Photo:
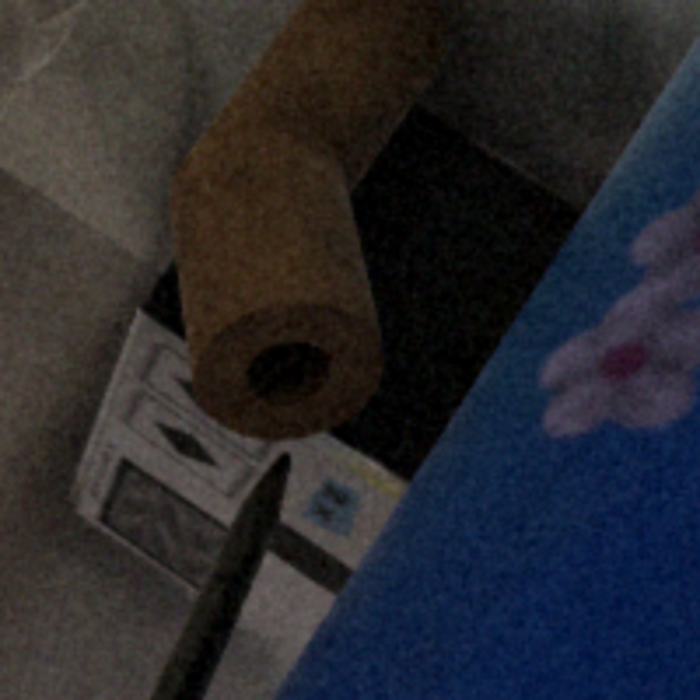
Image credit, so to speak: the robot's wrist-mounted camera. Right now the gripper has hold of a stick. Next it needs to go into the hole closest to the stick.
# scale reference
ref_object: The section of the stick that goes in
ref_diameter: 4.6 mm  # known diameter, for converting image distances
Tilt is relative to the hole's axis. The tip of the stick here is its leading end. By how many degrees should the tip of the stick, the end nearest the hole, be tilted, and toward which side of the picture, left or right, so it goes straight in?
14° to the left
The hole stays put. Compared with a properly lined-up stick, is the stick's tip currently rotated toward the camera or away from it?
The tip is rotated 24° away from the camera.
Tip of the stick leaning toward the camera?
No
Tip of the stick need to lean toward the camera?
Yes
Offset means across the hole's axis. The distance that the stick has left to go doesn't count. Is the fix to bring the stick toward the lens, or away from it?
Toward the lens, 5.5 mm.
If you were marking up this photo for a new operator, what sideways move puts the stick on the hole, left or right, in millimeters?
Right, 1.9 mm
